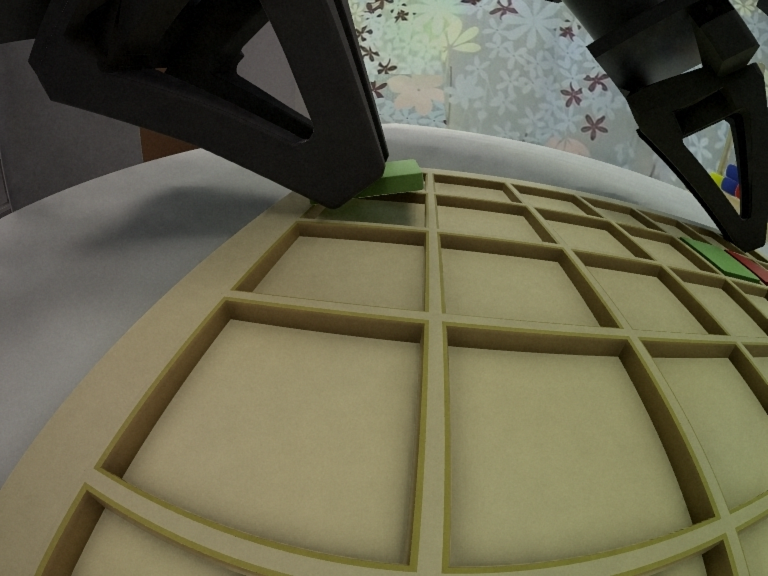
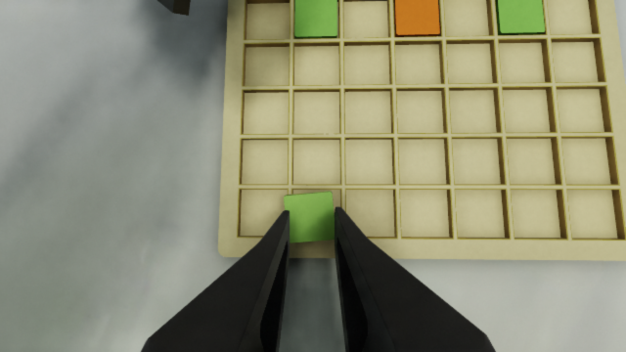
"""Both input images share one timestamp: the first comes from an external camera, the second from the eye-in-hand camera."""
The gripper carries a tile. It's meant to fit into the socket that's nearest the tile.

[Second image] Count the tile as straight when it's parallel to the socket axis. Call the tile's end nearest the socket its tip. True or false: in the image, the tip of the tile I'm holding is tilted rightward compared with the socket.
True
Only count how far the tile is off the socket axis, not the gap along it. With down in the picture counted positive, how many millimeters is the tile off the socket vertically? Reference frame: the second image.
1.3 mm
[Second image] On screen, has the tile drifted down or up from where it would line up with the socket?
Down
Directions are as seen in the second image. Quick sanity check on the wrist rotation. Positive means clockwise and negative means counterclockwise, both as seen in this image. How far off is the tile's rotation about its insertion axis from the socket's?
-5°
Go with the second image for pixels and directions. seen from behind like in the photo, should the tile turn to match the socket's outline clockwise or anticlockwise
clockwise
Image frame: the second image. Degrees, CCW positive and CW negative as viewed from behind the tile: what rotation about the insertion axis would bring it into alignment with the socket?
-5°
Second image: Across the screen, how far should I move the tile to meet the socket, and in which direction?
3.2 mm to the right
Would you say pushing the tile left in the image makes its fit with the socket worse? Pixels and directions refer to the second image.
Yes
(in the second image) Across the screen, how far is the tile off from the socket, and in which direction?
3.2 mm to the left
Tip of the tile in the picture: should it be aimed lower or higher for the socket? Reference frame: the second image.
lower
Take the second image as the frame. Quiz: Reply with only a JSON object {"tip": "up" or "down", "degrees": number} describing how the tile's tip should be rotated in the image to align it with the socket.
{"tip": "down", "degrees": 10}
